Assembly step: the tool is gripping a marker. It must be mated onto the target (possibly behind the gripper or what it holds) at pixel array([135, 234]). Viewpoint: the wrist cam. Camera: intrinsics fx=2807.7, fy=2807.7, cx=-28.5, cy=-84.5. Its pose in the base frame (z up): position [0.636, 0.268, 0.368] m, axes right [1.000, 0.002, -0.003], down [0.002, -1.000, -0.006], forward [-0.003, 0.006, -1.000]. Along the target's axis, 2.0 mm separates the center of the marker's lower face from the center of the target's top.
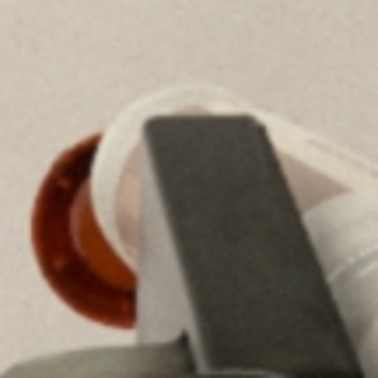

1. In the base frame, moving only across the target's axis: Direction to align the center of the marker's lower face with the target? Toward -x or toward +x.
-x
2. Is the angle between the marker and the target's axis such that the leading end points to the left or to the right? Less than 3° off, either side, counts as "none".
Left
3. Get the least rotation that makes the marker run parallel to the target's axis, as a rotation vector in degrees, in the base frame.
[-1, -4, 0]
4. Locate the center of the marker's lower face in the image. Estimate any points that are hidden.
[190, 183]
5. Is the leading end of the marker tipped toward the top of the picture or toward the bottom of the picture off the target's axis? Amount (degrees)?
Up, 1°
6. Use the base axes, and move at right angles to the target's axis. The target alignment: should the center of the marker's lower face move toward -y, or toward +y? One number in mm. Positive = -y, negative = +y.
5
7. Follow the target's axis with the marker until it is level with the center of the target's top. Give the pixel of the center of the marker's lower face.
[188, 181]
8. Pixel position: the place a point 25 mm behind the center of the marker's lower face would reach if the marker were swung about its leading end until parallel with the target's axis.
[214, 212]
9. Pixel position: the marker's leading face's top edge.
[190, 83]
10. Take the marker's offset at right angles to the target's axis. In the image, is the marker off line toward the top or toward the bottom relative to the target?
Toward the top
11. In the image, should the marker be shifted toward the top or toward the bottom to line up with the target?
Toward the bottom
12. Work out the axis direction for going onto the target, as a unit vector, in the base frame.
[0.00, 0.00, -1.00]
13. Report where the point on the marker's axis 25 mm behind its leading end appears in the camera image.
[235, 218]
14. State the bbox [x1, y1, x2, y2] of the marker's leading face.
[90, 83, 289, 284]
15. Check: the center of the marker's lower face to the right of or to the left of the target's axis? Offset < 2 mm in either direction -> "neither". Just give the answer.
Right
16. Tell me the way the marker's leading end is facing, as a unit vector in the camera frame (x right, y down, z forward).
[-0.06, -0.01, 1.00]
